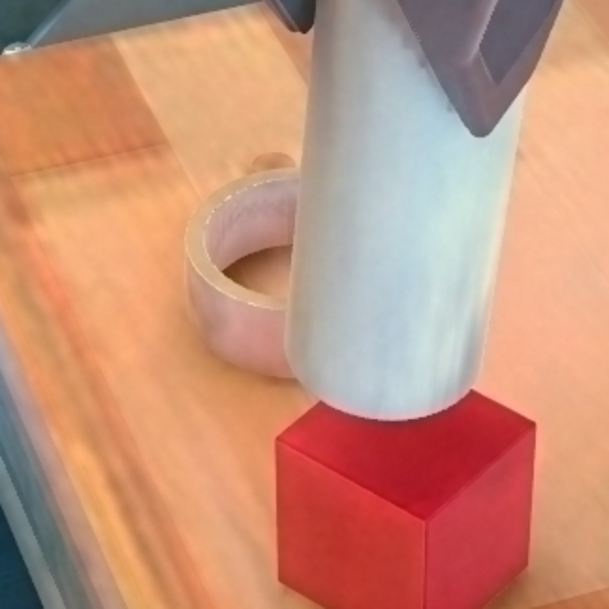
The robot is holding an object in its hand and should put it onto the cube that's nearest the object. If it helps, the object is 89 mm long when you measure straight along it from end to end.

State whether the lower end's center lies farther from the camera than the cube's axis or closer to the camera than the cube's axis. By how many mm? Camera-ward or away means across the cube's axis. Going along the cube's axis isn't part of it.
4.9 mm closer
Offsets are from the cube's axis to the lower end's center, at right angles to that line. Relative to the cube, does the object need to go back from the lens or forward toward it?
Back from the lens, 4.9 mm.
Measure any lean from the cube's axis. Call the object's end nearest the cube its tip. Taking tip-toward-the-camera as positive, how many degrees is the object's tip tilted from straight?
-3 degrees
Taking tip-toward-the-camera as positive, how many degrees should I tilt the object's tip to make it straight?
3 degrees
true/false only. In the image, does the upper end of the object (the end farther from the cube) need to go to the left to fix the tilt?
true
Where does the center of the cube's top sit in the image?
(406,428)
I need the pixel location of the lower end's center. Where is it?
(383,352)
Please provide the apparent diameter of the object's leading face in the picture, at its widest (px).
199
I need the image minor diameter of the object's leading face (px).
137
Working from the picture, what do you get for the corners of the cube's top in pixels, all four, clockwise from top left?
(271,437), (387,341), (540,420), (426,522)
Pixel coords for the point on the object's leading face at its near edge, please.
(380,423)
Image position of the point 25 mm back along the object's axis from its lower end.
(399,223)
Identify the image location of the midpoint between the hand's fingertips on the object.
(404,42)
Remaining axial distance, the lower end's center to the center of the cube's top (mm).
19.2 mm
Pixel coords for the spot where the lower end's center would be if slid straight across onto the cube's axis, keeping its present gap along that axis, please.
(409,331)
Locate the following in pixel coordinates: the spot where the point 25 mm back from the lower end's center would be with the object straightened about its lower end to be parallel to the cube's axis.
(386,216)
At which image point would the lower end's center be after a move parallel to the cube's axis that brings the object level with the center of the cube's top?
(380,450)
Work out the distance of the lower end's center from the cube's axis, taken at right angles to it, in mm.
6.1
